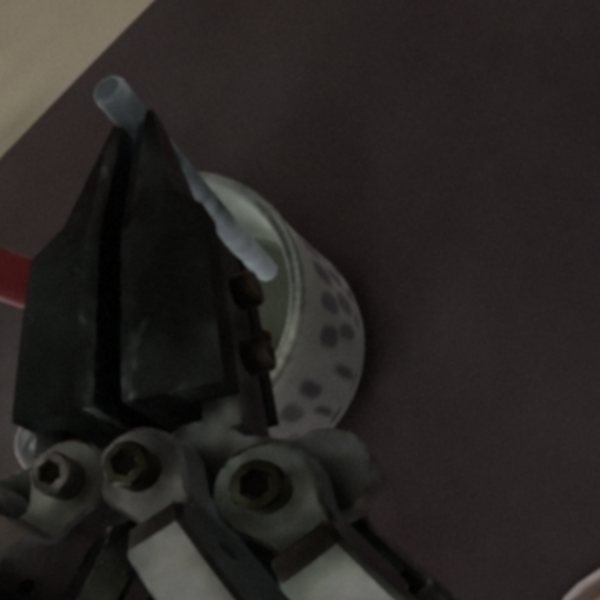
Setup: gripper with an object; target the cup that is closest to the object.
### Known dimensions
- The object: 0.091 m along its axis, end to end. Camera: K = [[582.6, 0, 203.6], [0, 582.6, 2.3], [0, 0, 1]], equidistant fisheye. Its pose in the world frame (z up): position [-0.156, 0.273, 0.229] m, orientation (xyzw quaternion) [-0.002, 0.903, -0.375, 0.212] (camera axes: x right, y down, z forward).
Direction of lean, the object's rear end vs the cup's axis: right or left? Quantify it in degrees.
1° left

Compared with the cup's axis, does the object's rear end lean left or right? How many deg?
1° left

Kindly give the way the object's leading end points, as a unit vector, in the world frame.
[-0.02, 0.03, -1.00]

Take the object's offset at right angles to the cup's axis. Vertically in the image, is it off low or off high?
High

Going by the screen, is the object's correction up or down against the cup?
The correction is down on the screen.

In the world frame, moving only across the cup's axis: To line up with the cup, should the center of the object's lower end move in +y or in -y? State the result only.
+y

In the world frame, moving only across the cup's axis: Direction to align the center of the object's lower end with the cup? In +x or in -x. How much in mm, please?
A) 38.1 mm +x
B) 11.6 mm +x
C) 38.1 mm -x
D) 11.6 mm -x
A

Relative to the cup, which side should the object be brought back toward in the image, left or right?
Left

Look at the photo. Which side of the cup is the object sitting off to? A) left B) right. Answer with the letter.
B

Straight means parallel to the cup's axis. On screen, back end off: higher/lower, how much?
Higher, 2°

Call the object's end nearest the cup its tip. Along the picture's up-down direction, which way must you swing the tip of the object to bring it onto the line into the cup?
Upward
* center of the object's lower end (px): (267, 271)
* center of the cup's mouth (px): (152, 301)
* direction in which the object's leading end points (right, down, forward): [0.39, 0.69, 0.61]
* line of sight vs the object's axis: 27°
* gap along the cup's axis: 4.4 mm
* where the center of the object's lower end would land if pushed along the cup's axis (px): (272, 276)
